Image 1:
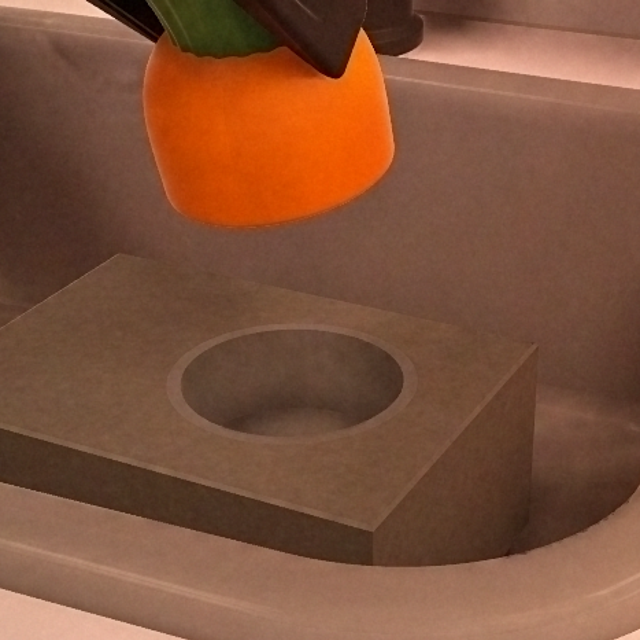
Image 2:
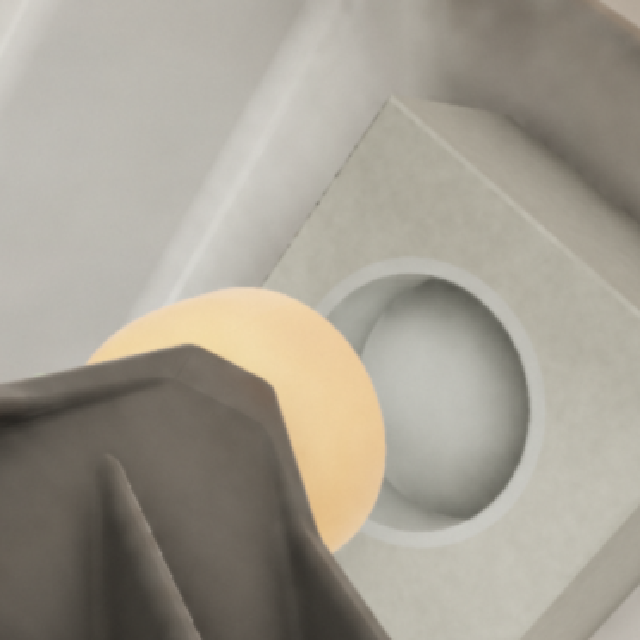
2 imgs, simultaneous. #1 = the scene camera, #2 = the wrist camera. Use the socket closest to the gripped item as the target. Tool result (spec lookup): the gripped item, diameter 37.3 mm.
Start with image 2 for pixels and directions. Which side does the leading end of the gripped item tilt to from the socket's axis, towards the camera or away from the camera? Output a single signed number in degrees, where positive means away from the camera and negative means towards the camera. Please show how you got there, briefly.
Leading end at (256, 427)
10 mm back along its center line: (216, 448)
If it were straight, that would be at (209, 433)
The difference has a component of 3.9 px towards the camera
At about 6.47 px/mm, that's 3.9 / 6.47 = 0.6 mm
Its rear end leans asin(0.6 / 10) = 3° that way, so its leading end points away from the camera
Final answer: 3

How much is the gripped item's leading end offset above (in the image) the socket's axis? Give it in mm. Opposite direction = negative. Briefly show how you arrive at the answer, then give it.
Leading end at (256, 427), socket at (408, 404)
Gap along the axis ≈ 37.7 mm
Pushed straight in, it lands at (405, 409)
Its miss has a component of 4.9 px down in the image
Scale that way ≈ 6.84 px/mm
Offset = 4.9 / 6.84 = 0.7 mm
Final answer: -0.7

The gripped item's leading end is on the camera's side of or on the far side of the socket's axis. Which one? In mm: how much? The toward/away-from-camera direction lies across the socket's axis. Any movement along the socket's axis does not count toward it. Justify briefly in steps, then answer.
Image 2: leading end at (256, 427), socket at (408, 404)
Image 1: leading end at (279, 168), socket at (291, 379)
Let g be the gap along the axis, d the offset away from image 2's camera, and s the offset downward in image 2
s ≈ 0.7 mm
In image 2 it looks 19.5 mm out along the axis: 0.5 g + 0.87 d = 19.5
In image 1 it looks 33.4 mm out along the axis: 0.88 g + 0.45 d - 0.15 s = 33.4
Solving: g = 37.7 mm, d = 0.8 mm
Final answer: Far side, 0.8 mm
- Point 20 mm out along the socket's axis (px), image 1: (288, 271)
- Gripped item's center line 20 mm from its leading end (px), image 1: (253, 51)
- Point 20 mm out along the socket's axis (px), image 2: (334, 412)
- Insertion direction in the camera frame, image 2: [0.64, -0.04, 0.77]
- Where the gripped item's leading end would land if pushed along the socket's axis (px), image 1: (286, 378)
